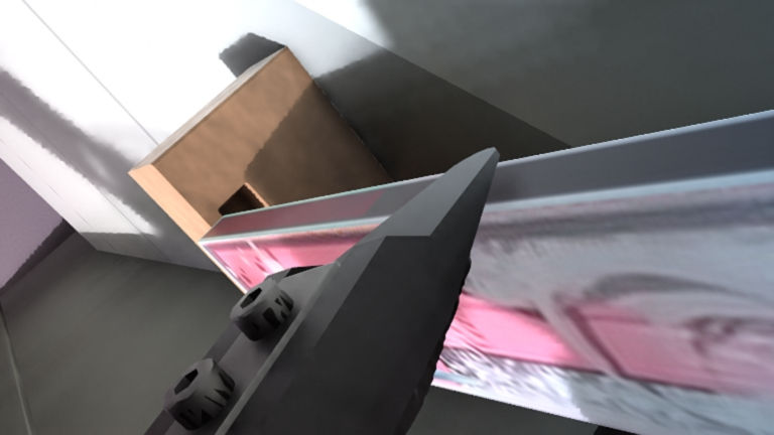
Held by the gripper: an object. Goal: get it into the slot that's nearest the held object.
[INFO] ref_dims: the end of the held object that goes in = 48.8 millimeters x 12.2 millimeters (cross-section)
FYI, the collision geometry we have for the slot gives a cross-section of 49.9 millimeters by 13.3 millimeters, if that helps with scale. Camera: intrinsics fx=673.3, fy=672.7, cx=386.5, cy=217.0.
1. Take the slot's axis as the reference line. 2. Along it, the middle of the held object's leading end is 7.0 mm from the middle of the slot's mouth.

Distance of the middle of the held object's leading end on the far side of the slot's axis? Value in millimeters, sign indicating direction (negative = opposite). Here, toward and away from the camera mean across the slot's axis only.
-7
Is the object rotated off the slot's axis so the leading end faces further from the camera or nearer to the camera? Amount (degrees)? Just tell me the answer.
Nearer, 1°
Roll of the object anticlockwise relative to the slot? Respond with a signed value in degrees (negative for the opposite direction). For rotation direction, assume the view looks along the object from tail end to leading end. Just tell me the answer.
0
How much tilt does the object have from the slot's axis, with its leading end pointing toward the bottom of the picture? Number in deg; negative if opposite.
+3
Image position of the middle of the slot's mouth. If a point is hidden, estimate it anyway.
[285, 254]
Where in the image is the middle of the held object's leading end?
[266, 287]
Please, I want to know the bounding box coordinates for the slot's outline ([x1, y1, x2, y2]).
[216, 180, 347, 323]
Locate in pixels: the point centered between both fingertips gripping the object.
[580, 282]
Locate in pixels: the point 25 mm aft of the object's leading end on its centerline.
[303, 289]
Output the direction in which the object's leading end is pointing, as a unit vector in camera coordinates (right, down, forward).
[-0.55, 0.06, 0.83]
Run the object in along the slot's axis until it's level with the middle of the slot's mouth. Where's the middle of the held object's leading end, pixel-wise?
[257, 285]
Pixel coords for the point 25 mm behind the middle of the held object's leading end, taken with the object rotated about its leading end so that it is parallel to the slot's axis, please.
[300, 294]
